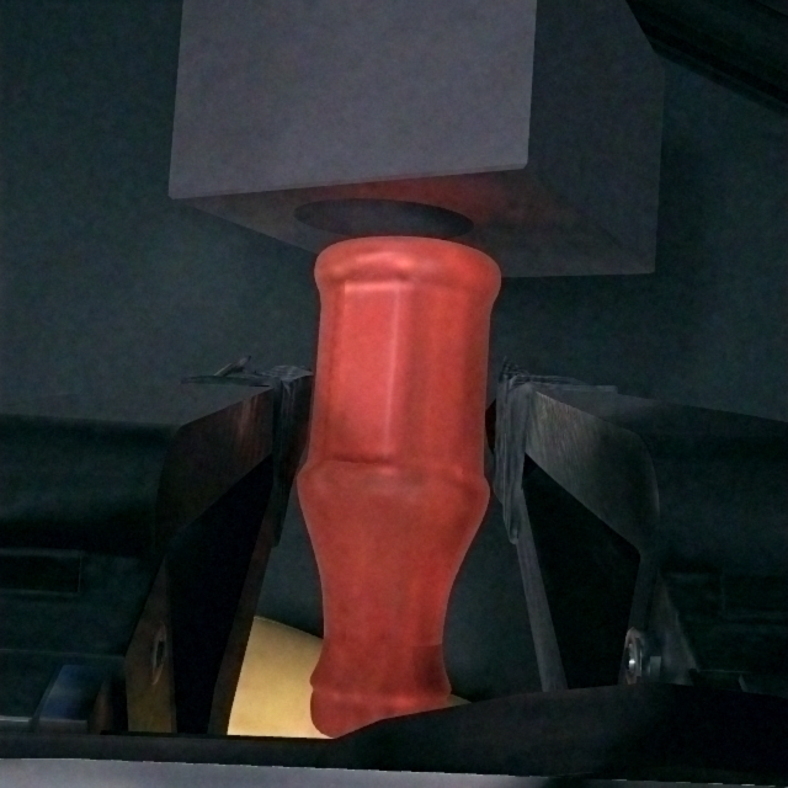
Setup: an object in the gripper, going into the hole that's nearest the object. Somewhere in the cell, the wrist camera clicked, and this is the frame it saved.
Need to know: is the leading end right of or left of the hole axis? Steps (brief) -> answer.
Leading end at (408,260), hole at (383,221)
Gap along the axis ≈ 8.8 mm
Pushed straight in, it lands at (412,207)
Its miss has a component of 27.4 px right
Scale that way ≈ 5.88 px/mm
Offset = 27.4 / 5.88 = 4.7 mm
Final answer: right
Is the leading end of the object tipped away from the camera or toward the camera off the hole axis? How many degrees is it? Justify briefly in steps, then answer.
If it were straight, the object would be seen about 79° from end-on
It's seen about 73° from end-on
Its rear end leans 79 - 73 = 6° toward the camera, so its leading end points away from the camera
Final answer: away, 6°
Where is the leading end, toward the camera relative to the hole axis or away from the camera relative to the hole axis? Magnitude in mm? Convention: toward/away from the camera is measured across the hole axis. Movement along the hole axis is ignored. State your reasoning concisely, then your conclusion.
Leading end at (408,260), hole at (383,221)
Gap along the axis ≈ 8.8 mm
Pushed straight in, it lands at (412,207)
Its miss has a component of 15.7 px toward the camera
Scale that way ≈ 1.43 px/mm
Offset = 15.7 / 1.43 = 11.0 mm
Final answer: toward, 11.0 mm
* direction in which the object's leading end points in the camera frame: [0.06, -0.99, 0.15]
